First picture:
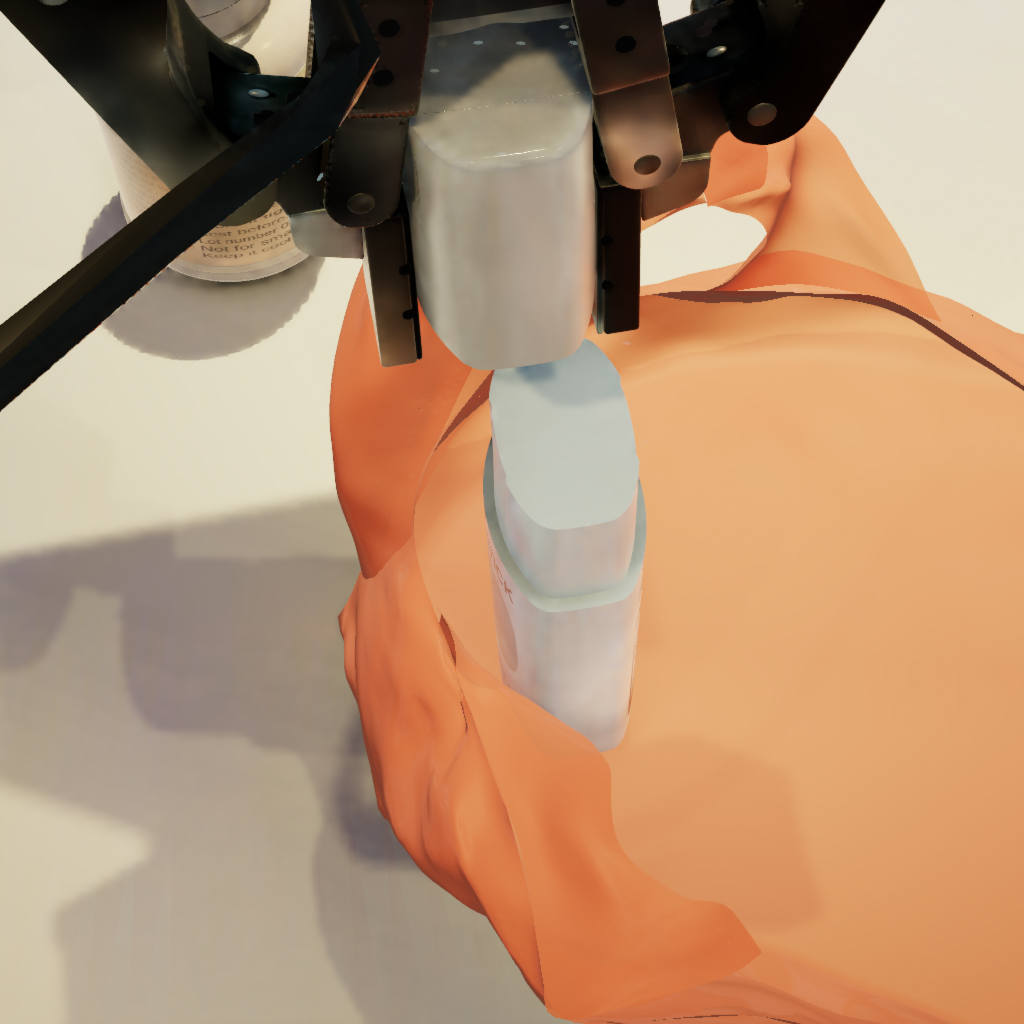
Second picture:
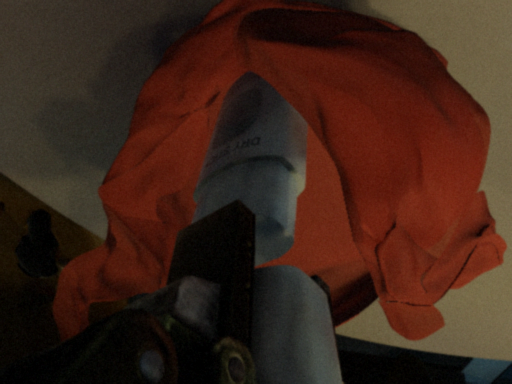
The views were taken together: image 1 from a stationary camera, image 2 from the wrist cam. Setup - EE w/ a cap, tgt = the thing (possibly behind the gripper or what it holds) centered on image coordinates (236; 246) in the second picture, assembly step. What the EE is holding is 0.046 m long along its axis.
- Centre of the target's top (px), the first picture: x=563, y=429
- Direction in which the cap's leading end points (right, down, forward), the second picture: [-0.02, -0.64, 0.76]
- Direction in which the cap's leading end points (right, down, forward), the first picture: [0.04, 0.61, 0.79]
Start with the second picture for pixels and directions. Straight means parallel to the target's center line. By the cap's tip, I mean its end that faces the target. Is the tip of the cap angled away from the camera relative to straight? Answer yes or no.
yes
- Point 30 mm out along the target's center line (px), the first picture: x=561, y=336
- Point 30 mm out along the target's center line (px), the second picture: x=220, y=328
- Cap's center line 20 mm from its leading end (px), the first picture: x=496, y=179
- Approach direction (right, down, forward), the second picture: [0.12, -0.70, 0.71]
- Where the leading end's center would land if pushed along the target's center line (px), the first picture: x=508, y=372
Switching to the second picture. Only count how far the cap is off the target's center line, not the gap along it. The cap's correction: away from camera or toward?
Away from the camera.
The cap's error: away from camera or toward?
Toward the camera.
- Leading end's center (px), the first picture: x=502, y=267
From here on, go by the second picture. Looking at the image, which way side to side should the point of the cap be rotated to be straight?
Right
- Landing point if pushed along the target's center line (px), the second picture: x=255, y=221
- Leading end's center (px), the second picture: x=240, y=313
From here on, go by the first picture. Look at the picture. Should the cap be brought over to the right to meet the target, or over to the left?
right
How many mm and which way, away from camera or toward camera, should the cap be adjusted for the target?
12 mm toward the camera.
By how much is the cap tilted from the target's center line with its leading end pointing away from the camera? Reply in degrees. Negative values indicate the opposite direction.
-9
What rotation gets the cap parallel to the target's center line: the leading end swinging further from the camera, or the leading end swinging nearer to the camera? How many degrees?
9° further
